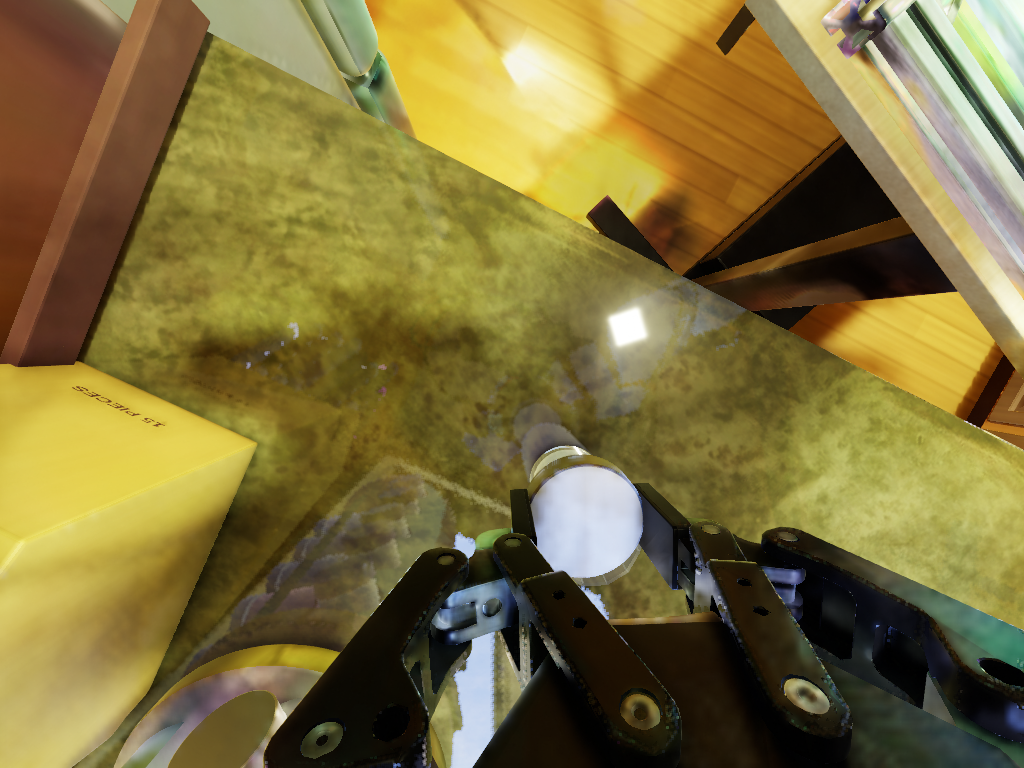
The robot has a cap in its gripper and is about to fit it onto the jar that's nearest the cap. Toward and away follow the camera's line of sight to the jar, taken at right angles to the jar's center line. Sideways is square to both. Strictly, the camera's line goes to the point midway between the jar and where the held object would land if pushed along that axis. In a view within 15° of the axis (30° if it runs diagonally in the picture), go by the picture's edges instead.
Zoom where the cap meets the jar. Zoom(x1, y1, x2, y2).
zoom(430, 380, 750, 700)
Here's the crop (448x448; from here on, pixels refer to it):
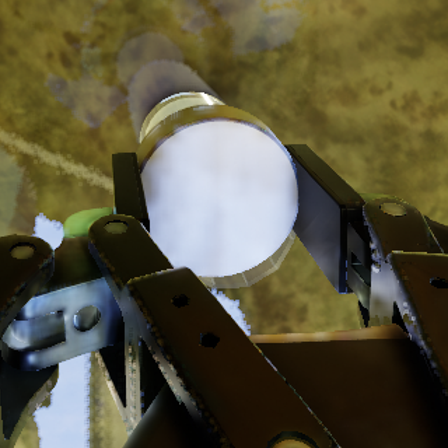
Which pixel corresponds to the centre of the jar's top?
(230, 226)
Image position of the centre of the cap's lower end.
(208, 179)
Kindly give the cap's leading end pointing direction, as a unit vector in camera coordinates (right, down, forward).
[-0.03, -0.09, 1.00]
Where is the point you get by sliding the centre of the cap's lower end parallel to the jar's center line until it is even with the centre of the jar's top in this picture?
(206, 176)
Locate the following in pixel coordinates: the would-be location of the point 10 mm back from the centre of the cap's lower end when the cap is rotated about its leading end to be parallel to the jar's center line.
(215, 194)
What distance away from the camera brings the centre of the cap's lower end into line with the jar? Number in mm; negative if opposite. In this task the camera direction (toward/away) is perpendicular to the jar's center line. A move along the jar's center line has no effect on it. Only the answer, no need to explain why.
17.0
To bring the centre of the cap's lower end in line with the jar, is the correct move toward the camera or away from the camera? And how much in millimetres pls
Away, 17.0 mm
